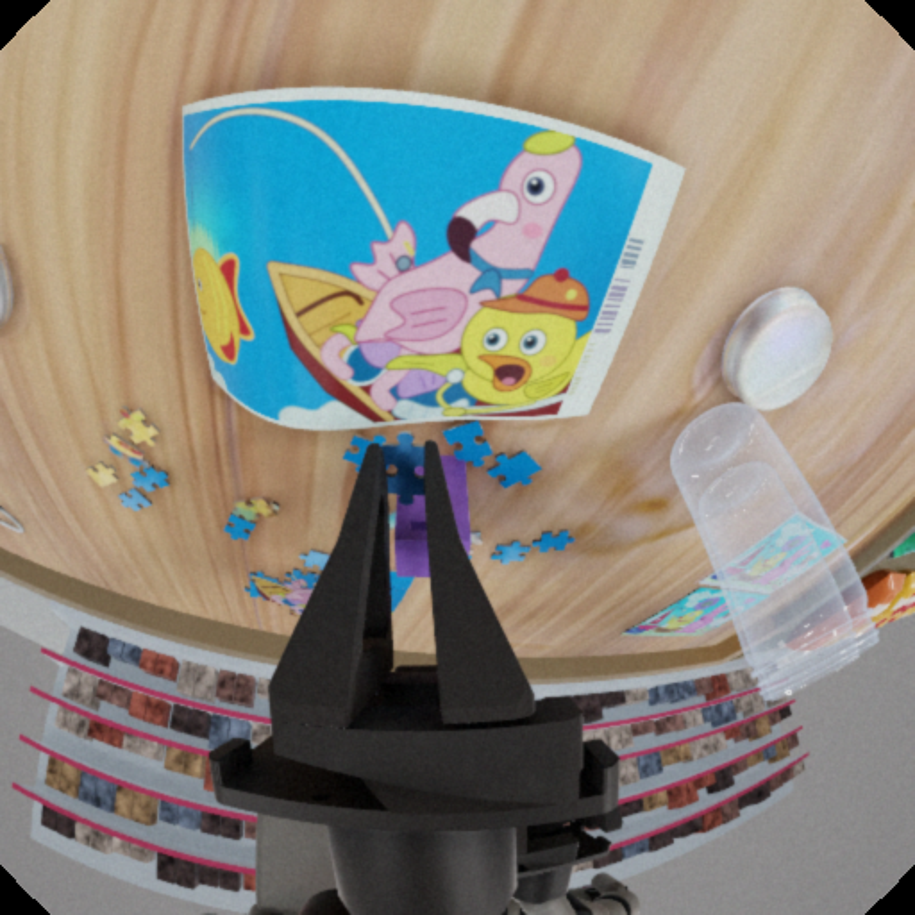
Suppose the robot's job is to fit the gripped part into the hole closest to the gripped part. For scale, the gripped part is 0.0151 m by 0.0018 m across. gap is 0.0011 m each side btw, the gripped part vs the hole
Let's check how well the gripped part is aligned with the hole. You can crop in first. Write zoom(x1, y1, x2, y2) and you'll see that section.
zoom(310, 410, 490, 590)
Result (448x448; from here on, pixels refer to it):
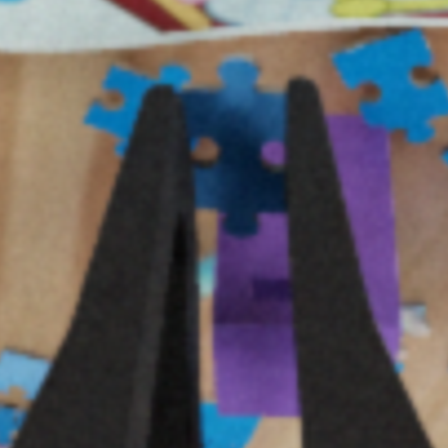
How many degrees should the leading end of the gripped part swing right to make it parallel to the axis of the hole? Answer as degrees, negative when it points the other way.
-1
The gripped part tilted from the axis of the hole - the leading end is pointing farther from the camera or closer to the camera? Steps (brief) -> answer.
Leading end at (241, 233)
30 mm back along its center line: (239, 55)
If it were straight, that would be at (240, 79)
The difference has a component of 25.1 px farther from the camera
At about 5.63 px/mm, that's 25.1 / 5.63 = 4.5 mm
Its back end leans asin(4.5 / 30) = 9° that way, so its leading end points closer to the camera
Answer: closer
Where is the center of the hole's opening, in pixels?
(307, 289)
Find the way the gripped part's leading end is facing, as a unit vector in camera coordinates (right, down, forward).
[-0.07, 0.80, 0.60]
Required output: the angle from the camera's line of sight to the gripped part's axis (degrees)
46°
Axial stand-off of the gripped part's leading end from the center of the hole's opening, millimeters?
12.1 mm
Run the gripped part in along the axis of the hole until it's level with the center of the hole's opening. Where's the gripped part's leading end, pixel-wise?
(242, 283)
